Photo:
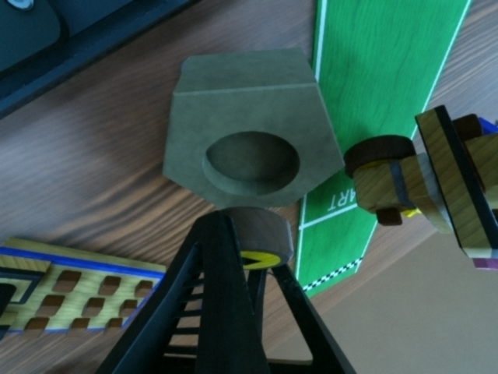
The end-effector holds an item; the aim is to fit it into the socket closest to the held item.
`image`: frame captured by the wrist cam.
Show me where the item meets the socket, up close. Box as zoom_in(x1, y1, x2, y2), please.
zoom_in(130, 90, 350, 310)
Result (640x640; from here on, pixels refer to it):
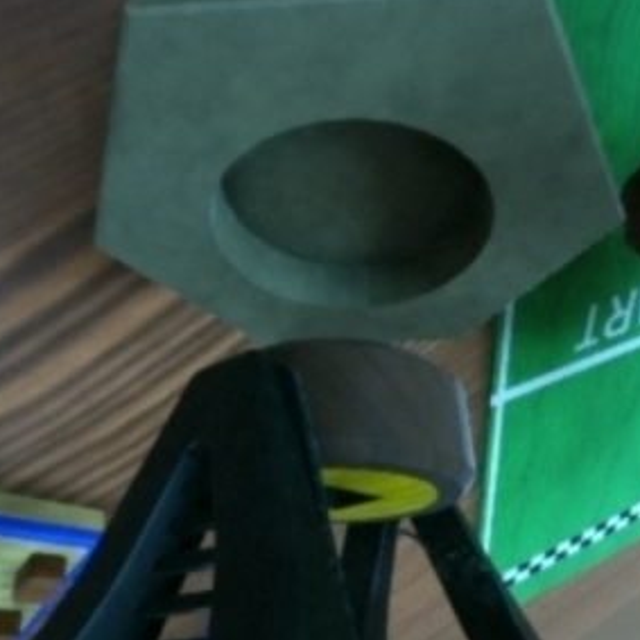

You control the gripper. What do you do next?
Move the item 3.6 mm right and 24.1 mm towards the camera. Then guide it straight in.
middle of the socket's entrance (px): (351, 234)
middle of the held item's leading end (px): (333, 393)
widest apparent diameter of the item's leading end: 248 px
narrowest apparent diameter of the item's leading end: 101 px
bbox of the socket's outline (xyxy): [211, 119, 494, 308]
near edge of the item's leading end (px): (331, 332)
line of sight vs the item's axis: 67 deg
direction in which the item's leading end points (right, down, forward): [-0.01, -0.82, 0.58]
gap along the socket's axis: 21.8 mm
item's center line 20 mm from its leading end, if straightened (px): (331, 497)
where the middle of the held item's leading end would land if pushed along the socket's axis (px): (334, 303)
